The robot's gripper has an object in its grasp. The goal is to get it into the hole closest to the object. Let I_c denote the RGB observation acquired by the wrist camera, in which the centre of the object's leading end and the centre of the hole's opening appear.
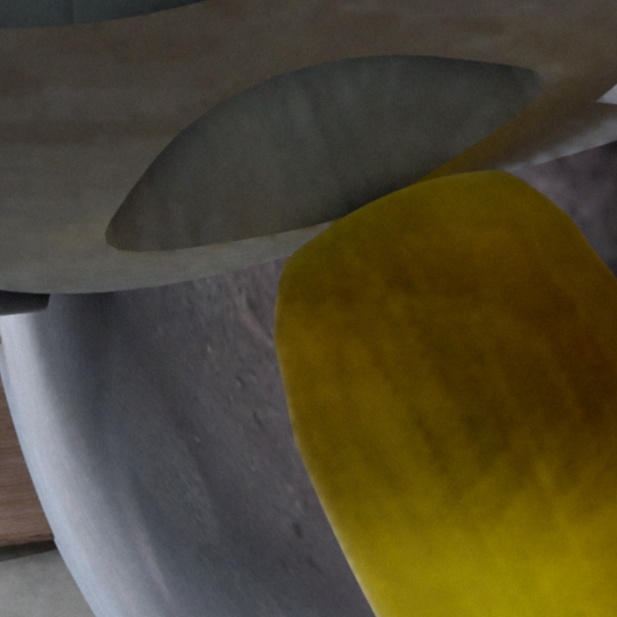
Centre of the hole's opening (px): (329, 175)
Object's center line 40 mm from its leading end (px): (552, 548)
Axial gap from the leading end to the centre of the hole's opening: 2.5 mm
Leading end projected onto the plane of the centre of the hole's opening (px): (386, 194)
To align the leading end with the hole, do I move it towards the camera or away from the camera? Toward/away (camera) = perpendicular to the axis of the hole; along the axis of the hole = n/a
Towards
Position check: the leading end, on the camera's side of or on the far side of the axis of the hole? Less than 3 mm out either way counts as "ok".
Far side
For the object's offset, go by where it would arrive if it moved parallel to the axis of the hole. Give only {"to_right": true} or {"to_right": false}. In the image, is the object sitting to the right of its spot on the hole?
{"to_right": true}
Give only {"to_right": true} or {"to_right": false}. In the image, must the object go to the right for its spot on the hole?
{"to_right": false}
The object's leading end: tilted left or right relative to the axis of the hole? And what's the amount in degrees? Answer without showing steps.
Left, 0.7 degrees
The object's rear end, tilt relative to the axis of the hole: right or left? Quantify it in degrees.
Right, 0.7 degrees
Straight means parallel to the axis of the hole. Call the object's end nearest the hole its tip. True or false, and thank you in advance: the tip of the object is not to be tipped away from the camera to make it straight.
True
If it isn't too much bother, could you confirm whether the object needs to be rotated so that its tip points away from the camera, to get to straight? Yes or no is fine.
No
